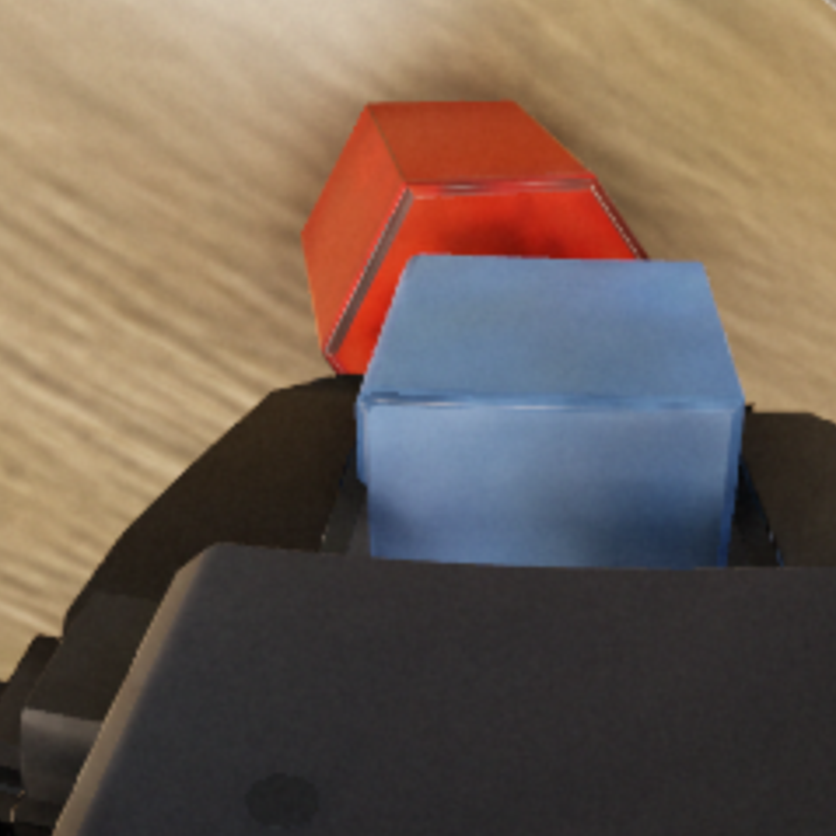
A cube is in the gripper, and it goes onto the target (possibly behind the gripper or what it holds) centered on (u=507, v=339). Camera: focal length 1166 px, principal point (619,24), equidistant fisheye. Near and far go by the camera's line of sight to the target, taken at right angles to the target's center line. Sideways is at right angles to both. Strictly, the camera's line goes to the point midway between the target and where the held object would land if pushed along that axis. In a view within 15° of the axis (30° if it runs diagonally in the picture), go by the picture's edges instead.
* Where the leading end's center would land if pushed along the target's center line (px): (508,326)
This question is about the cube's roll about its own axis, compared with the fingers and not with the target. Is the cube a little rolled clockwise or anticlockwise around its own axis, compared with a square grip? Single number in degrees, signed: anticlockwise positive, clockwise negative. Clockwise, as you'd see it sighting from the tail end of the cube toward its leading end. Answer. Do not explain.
0
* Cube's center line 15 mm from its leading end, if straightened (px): (593,471)
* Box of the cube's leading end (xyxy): [404, 249, 702, 525]
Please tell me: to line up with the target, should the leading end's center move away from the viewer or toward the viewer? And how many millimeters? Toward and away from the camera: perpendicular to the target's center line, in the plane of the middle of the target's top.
1.5 mm away
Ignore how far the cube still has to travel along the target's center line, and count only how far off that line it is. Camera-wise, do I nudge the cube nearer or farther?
farther
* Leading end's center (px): (549,397)
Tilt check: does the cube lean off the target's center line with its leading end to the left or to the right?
Right
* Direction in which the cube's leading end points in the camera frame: [-0.05, -0.15, 0.99]
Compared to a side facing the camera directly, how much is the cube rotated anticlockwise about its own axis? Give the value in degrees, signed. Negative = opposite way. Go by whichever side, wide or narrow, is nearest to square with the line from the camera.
-1
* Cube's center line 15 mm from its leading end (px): (548,475)
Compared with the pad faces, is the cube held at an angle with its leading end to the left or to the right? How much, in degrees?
0°
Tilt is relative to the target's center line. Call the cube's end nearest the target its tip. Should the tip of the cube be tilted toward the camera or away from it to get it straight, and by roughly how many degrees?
Toward the camera, 6°
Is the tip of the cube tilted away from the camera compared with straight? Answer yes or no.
yes
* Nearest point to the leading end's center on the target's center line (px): (548,412)
